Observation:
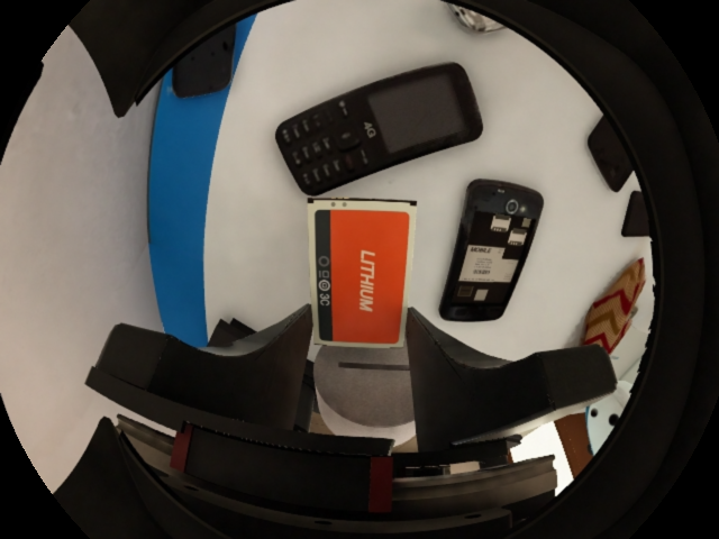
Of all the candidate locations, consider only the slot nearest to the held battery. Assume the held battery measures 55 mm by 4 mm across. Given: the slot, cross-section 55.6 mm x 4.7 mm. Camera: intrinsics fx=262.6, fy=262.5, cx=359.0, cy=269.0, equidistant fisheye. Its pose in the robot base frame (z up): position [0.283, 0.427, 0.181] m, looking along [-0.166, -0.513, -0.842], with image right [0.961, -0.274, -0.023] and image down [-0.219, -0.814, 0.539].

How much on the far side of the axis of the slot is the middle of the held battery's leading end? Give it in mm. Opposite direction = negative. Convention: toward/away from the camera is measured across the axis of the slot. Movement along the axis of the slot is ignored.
0.5
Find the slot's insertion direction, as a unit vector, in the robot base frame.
[-0.31, -0.95, 0.00]
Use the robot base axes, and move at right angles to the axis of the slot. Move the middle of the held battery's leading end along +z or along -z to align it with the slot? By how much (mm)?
+z, 1.9 mm
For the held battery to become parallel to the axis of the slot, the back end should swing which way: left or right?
right
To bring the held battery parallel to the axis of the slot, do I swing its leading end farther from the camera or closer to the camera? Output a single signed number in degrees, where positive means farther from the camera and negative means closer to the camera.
13
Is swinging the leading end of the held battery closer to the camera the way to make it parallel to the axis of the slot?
no
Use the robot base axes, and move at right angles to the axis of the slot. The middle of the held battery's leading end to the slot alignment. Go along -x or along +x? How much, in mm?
+x, 14.5 mm
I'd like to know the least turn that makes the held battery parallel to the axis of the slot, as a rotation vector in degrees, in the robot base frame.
[12, -4, -1]
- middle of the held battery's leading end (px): [358, 345]
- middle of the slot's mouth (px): [380, 367]
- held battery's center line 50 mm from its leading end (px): [360, 268]
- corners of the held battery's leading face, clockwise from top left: [315, 340], [401, 344], [401, 348], [314, 344]
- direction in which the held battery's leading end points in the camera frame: [-0.02, 0.94, 0.34]
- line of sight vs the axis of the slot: 37°
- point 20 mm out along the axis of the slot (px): [383, 348]
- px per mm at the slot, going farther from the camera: 1.2
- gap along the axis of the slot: 19.6 mm
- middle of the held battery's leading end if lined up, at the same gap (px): [383, 348]
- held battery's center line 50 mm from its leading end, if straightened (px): [362, 278]
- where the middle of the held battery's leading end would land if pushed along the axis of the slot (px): [357, 364]
